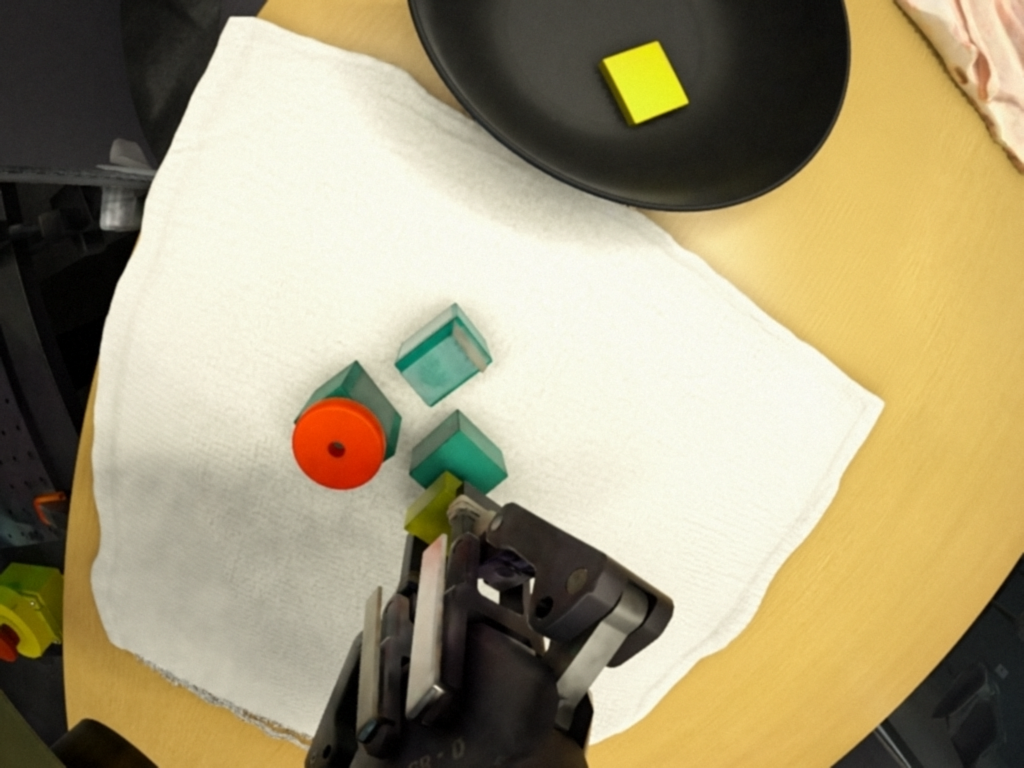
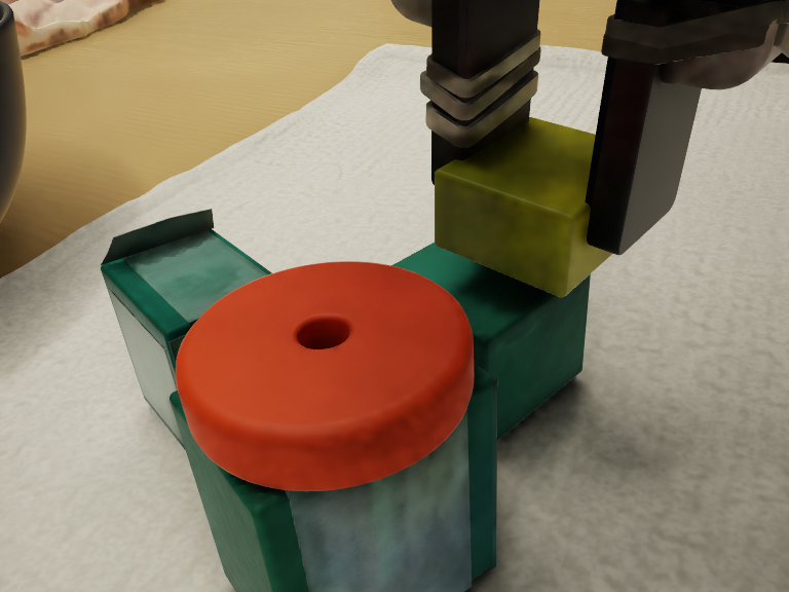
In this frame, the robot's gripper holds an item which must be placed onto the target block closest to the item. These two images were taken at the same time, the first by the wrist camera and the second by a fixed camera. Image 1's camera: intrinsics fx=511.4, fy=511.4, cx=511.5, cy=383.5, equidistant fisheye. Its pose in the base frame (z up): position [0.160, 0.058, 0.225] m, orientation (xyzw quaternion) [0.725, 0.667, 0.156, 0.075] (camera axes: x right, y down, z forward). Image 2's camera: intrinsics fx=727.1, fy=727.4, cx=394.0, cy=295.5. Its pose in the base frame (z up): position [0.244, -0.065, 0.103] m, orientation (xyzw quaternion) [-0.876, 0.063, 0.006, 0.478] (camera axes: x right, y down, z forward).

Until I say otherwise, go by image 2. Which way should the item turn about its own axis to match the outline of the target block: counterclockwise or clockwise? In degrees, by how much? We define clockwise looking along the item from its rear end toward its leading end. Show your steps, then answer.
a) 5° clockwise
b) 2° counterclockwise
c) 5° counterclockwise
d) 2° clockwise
Across its leading end, its midline runs from [481, 214] to [607, 261]
Matched to the target block, that would run from [484, 211] to [604, 263]
So it's rolled about 5° counterclockwise
Answer: a

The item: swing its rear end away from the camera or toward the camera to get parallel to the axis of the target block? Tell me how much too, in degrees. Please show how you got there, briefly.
If it were straight, the item would be seen about 61° from end-on
It's seen about 59° from end-on
Its rear end leans 61 - 59 = 2° toward the camera, so its leading end points away from the camera
Answer: 2° away

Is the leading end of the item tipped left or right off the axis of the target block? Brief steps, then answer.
Leading end at [541, 236]
10 mm back along its center line: [545, 186]
If it were straight, that would be at [543, 185]
The difference has a component of 2.6 px right
At about 5.89 px/mm, that's 2.6 / 5.89 = 0.4 mm
Its rear end leans asin(0.4 / 10) = 2° that way, so its leading end points left
Answer: Left

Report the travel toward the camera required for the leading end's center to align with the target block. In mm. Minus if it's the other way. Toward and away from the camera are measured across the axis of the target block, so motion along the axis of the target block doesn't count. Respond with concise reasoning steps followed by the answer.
Image 2: leading end at [541, 236], target block at [477, 272]
Image 1: leading end at [452, 509], target block at [458, 476]
Let g be the gap along the axis, d the offset away from image 2's camera, and s the offset to the right in image 2
s ≈ 11.6 mm
In image 2 it looks 6.4 mm out along the axis: 0.85 g + 0.52 d - 0.03 s = 6.4
In image 1 it looks -3.6 mm across the axis (right is positive): 0.98 d - 0.2 s = -3.6
Solving: g = 8.7 mm, d = -1.3 mm
Answer: -1.3

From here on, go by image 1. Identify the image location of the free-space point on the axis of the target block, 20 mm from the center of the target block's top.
[460, 500]

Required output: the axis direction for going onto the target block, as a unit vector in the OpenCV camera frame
[-0.13, -0.32, 0.94]

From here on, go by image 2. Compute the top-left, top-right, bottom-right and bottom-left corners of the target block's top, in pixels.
[361, 279], [470, 219], [594, 266], [485, 342]

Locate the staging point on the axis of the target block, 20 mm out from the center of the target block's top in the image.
[475, 175]

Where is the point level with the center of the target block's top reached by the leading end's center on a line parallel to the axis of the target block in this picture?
[539, 277]

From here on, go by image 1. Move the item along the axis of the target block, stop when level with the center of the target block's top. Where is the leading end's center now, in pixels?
[452, 498]
